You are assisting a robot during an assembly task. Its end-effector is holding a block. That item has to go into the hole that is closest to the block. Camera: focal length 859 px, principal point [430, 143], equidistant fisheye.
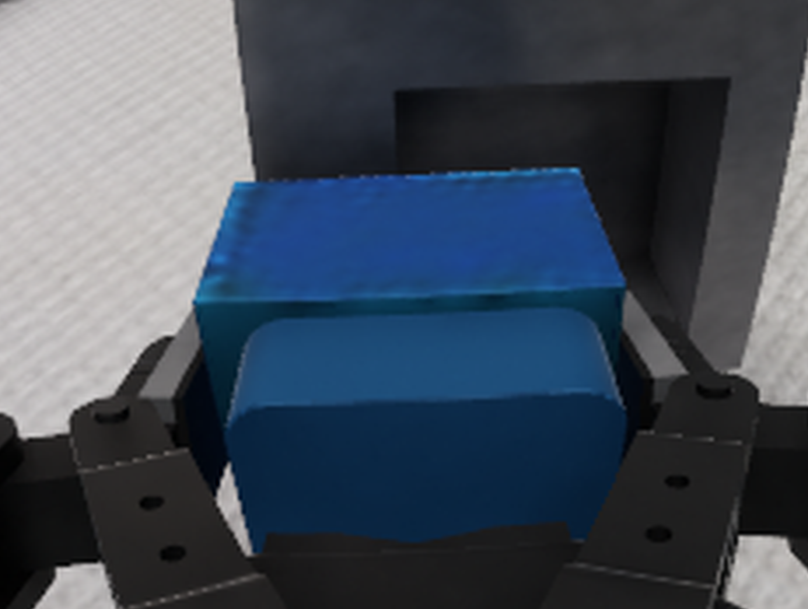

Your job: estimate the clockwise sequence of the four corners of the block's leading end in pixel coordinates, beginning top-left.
[233, 181], [578, 167], [559, 425], [276, 437]
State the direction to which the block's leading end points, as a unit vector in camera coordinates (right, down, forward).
[-0.04, -0.42, 0.91]
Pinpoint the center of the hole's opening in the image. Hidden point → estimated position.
[560, 231]
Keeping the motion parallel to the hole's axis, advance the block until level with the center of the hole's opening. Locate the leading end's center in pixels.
[410, 284]
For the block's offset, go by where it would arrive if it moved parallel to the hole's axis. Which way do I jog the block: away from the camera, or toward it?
toward
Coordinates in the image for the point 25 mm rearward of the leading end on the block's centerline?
[415, 403]
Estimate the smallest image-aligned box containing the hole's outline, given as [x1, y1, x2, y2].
[393, 77, 731, 362]
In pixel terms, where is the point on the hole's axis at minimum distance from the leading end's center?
[570, 264]
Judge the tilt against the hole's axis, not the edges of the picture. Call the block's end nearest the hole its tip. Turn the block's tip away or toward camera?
toward
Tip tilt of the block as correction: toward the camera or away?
As correction, the tip should be tilted 3° toward the camera.
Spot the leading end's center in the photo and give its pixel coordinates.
[412, 318]
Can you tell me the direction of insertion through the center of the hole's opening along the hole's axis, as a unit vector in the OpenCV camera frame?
[-0.06, -0.47, 0.88]
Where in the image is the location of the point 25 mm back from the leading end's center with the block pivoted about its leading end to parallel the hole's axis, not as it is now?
[418, 408]
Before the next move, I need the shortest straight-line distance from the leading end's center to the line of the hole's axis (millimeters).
33 mm
